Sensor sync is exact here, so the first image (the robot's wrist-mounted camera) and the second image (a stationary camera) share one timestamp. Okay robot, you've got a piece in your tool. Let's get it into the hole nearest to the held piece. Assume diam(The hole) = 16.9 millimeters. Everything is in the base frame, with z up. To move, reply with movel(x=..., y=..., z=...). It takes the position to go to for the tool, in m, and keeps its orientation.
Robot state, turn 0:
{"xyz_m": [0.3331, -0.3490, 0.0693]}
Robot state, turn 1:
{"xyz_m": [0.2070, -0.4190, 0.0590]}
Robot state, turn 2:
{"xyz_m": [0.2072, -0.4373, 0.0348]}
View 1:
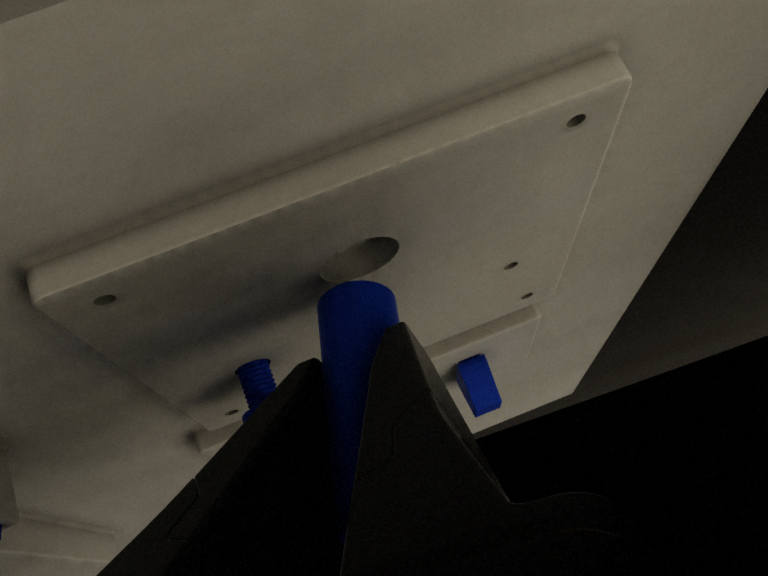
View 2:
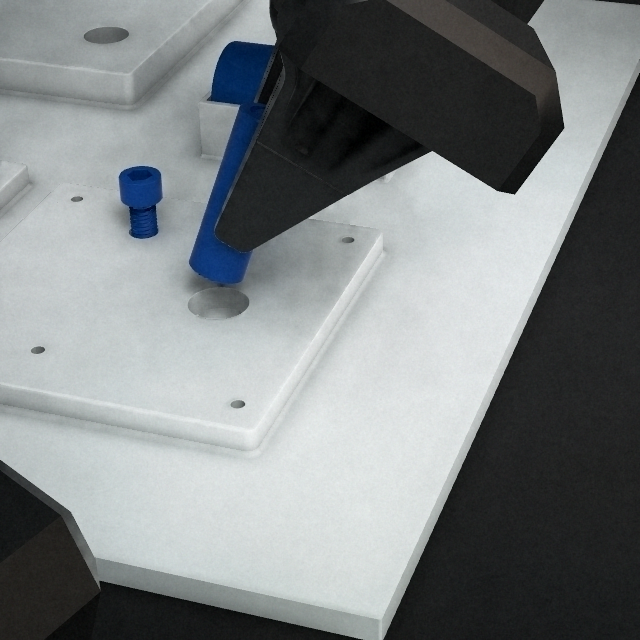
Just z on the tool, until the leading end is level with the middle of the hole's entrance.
movel(x=0.2072, y=-0.4373, z=0.0269)
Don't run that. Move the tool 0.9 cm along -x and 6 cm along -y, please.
movel(x=0.1982, y=-0.4973, z=0.0348)
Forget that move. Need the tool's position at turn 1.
[0.2070, -0.4190, 0.0590]
